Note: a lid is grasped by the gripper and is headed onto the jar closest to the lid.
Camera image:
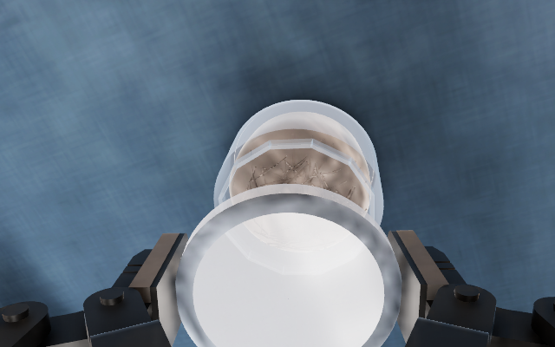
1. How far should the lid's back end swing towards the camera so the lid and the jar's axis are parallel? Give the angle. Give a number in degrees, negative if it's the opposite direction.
-8.3
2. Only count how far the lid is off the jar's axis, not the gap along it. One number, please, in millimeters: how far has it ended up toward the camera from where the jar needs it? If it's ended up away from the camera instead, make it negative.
+0.8 mm
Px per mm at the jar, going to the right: 2.9
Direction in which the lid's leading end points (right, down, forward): [0.02, -0.36, 0.93]
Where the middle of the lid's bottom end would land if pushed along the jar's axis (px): [297, 212]
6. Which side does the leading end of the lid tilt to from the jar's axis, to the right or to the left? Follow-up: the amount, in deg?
4.3 deg left
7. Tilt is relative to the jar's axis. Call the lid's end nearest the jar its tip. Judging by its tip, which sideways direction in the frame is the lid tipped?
Left
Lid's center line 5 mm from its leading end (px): [288, 294]
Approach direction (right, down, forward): [0.11, -0.48, 0.87]
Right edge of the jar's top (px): [375, 225]
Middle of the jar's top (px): [296, 214]
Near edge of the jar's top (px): [305, 142]
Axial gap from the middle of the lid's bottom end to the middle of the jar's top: 37.0 mm
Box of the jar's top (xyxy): [217, 143, 375, 275]
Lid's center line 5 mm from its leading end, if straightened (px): [286, 296]
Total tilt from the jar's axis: 9.4 deg
